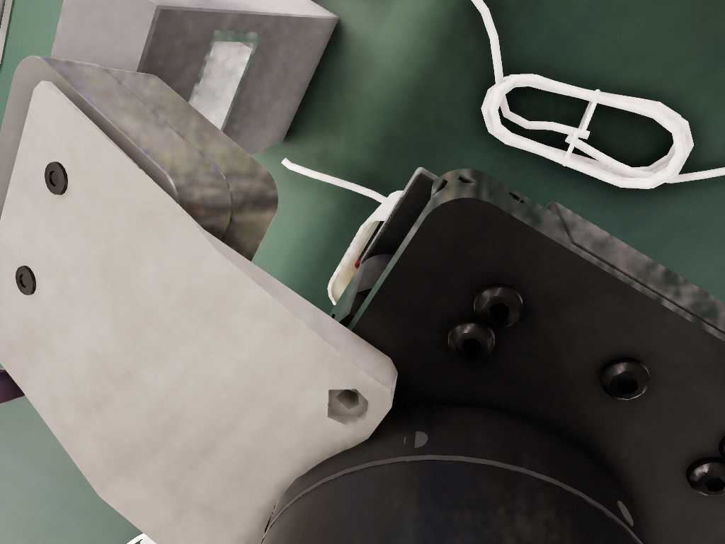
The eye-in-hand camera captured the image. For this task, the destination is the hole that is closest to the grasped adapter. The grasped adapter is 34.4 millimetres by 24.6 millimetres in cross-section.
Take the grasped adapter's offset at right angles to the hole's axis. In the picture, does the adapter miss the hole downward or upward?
It misses downward in the picture.

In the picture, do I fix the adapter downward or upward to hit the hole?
Fix it upward in the picture.

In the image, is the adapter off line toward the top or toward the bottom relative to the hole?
Toward the bottom
